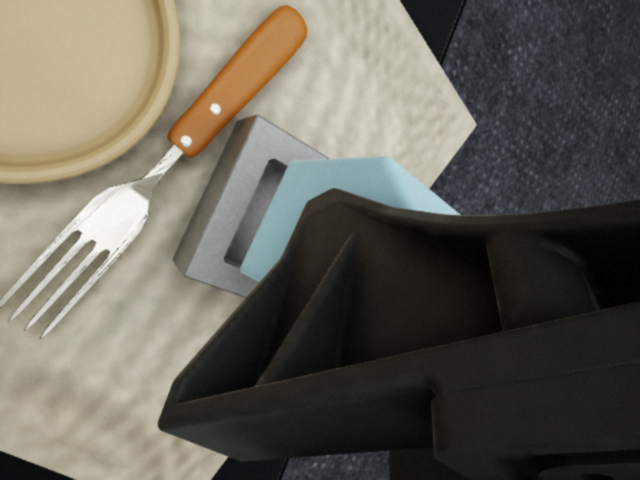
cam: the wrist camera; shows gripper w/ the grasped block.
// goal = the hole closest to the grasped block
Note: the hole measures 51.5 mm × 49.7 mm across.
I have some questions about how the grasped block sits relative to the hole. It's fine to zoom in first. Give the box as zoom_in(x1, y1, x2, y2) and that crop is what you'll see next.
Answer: zoom_in(150, 90, 390, 330)
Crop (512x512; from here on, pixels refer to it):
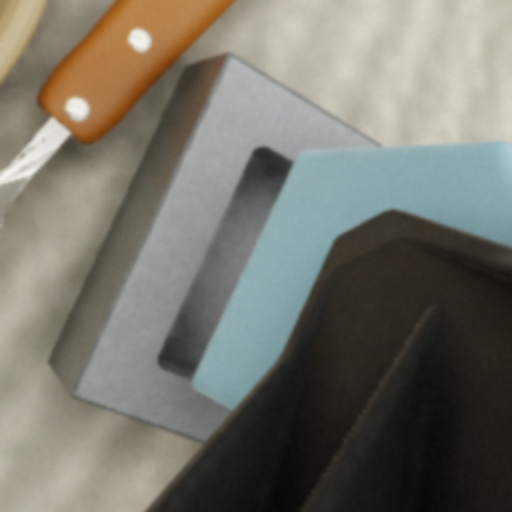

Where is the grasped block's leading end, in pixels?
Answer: [337, 315]

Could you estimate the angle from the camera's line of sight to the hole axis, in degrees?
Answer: 25°

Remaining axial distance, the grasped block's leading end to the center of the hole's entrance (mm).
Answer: 24.4 mm

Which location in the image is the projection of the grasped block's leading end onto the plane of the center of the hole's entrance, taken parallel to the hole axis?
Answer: [290, 297]

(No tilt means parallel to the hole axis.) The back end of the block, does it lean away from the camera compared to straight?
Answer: Yes

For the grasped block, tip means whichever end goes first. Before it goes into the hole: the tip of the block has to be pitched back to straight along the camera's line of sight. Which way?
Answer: Away from the lens

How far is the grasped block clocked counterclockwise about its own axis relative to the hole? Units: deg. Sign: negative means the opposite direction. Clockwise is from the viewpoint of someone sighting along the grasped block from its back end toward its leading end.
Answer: -2

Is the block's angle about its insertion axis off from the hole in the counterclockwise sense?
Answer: No.

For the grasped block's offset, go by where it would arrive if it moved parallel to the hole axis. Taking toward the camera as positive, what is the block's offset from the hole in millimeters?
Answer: 3.2 mm

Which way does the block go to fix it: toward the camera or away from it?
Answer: Away from the camera, 3.2 mm.

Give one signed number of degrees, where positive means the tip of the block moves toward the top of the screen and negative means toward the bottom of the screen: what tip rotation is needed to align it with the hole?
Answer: 4

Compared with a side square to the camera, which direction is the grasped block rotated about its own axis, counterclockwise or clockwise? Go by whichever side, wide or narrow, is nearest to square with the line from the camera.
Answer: Clockwise
